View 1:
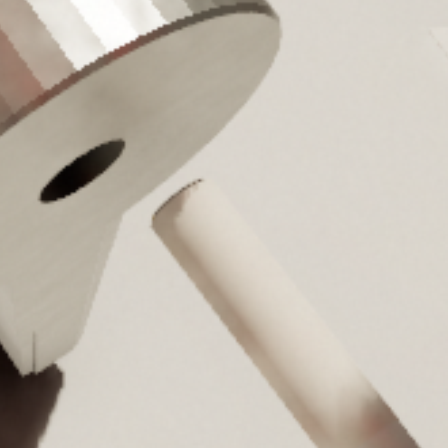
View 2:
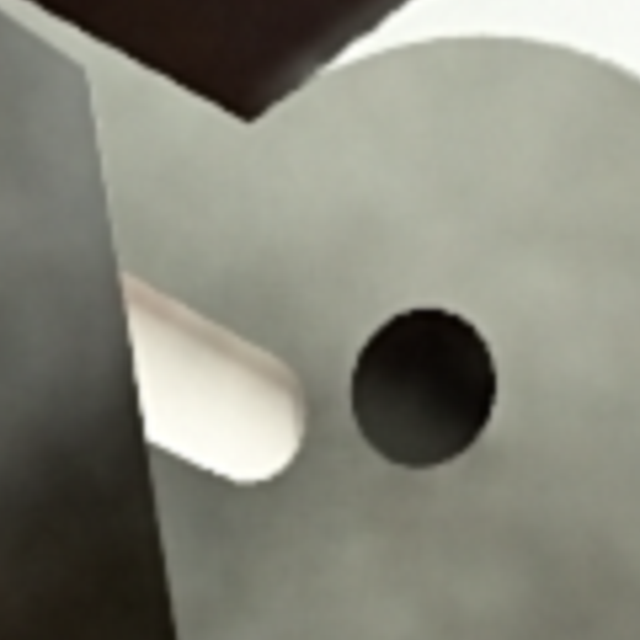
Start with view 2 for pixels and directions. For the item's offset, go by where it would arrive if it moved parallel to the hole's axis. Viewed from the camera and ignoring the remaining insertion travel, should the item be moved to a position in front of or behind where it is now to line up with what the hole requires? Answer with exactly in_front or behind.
in_front
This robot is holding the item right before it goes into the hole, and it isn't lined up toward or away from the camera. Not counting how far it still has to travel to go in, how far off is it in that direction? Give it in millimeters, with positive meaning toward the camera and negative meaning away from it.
-4.5 mm
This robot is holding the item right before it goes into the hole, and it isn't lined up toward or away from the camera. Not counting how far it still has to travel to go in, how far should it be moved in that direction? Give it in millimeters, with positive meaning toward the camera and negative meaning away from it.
+4.5 mm
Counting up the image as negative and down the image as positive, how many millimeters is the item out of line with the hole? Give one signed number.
+6.2 mm
